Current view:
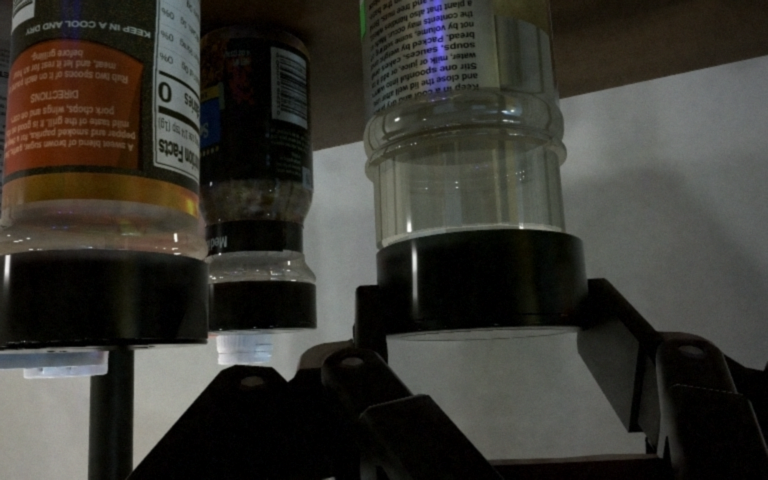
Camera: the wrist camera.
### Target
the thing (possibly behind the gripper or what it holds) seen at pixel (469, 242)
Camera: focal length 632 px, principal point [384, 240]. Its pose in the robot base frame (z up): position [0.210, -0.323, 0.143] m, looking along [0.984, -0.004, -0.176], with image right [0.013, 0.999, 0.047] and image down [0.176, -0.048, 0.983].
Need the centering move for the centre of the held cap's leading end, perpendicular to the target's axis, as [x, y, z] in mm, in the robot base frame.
[2.5, -1.6, 0.0]

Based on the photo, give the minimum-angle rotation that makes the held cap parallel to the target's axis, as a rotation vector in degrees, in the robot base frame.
[-1, 2, 0]

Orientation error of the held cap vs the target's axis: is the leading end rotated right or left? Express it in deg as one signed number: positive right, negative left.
0

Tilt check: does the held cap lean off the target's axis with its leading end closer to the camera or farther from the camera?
farther

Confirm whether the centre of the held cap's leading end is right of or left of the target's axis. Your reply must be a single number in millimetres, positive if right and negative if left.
2

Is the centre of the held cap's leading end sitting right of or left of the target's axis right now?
right

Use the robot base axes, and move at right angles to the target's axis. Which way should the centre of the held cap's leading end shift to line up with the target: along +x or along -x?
+x
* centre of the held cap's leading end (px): [477, 251]
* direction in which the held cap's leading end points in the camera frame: [-0.03, -0.98, 0.21]
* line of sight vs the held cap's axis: 80°
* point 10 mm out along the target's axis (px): [472, 279]
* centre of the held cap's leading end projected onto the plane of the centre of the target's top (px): [476, 240]
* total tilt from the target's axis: 2°
